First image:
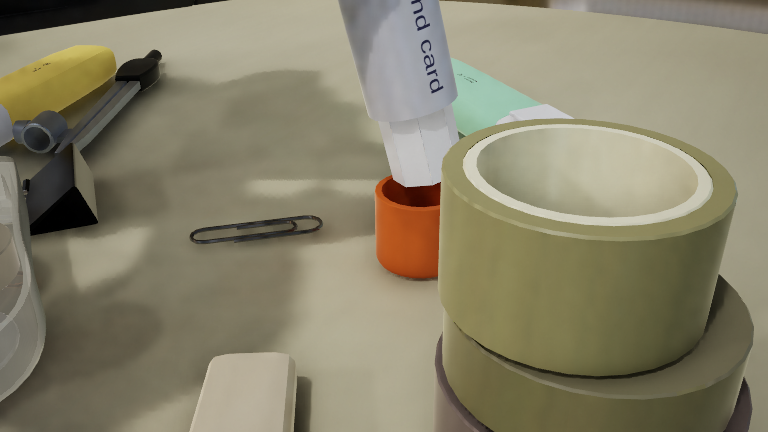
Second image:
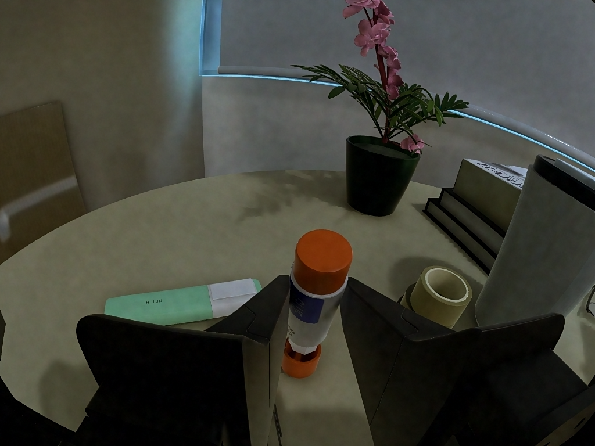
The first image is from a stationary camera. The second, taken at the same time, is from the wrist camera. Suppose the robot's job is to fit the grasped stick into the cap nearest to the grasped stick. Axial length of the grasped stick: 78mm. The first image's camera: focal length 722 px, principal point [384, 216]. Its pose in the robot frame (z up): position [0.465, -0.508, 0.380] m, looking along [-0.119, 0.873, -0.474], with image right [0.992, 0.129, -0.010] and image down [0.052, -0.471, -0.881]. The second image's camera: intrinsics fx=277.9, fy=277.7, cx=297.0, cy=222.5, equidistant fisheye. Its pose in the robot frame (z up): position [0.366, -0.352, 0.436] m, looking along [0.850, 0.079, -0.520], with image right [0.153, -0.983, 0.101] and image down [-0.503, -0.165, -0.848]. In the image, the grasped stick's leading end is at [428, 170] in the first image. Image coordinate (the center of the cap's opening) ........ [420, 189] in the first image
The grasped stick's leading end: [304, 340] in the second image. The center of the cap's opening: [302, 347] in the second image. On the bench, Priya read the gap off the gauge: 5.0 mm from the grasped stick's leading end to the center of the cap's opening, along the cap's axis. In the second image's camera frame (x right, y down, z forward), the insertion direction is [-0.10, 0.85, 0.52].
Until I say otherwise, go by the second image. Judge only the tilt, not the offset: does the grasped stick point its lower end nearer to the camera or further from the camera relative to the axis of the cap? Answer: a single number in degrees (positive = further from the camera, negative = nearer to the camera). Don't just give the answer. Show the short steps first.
If it were straight, the grasped stick would be seen about 35° from end-on
It's seen about 22° from end-on
Its rear end leans 35 - 22 = 13° nearer to the camera, so its lower end points further from the camera
Answer: 13

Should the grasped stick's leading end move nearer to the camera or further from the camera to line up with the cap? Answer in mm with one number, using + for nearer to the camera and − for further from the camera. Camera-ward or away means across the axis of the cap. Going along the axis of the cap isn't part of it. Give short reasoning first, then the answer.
The second image: lower end at [304, 340], cap at [302, 347]
The first image: lower end at [428, 170], cap at [420, 189]
Let g be the gap along the axis, d the offset away from the second image's camera, and s the offset to the right in the second image
s ≈ 0.1 mm
In the second image it looks 4.4 mm out along the axis: 0.55 g + 0.84 d = 4.4
In the first image it looks 4.3 mm out along the axis: 0.9 g - 0.05 d - 0.44 s = 4.3
Solving: g = 4.9 mm, d = 2.0 mm
Answer: 2.0
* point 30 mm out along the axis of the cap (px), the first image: [421, 65]
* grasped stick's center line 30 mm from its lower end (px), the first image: [398, 45]
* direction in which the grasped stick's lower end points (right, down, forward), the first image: [0.24, 0.87, 0.44]
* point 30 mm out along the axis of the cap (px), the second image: [309, 314]
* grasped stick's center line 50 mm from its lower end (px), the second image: [314, 294]
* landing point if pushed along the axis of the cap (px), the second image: [303, 345]
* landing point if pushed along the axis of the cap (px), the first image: [428, 189]
